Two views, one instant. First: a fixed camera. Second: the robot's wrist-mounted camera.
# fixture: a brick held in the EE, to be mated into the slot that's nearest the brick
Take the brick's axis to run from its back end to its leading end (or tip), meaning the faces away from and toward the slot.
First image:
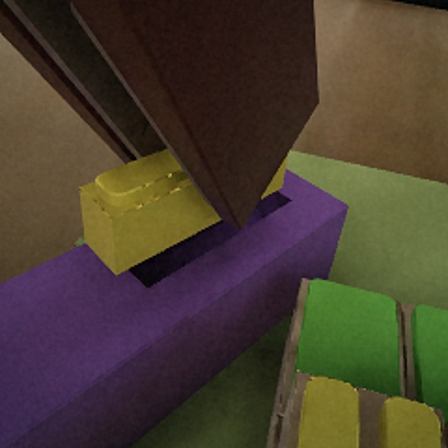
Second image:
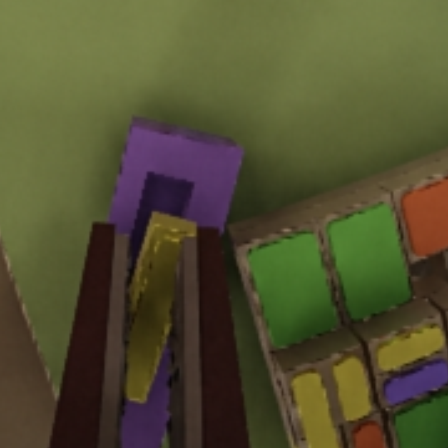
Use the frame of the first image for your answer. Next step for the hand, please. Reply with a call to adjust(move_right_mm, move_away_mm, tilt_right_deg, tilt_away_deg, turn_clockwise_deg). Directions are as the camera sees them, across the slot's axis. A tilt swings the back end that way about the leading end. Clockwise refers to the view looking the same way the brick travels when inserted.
adjust(2.9, 4.5, 1, 1, -3)
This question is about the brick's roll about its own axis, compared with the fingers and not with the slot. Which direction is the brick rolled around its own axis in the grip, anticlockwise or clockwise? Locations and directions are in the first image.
Clockwise
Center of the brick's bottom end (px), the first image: (193, 212)
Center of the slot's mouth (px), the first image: (210, 224)
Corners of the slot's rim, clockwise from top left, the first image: (111, 254), (257, 178), (292, 200), (147, 288)
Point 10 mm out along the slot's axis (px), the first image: (215, 175)
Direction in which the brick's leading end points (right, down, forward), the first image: [-0.10, 0.82, 0.56]
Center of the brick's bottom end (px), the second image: (148, 299)
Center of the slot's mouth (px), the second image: (149, 261)
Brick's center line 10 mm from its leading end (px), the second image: (149, 319)
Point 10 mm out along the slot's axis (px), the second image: (150, 277)
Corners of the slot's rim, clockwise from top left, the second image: (147, 171), (194, 182), (151, 345), (106, 335)
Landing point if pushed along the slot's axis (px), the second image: (148, 288)
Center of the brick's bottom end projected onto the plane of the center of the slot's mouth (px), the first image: (191, 241)
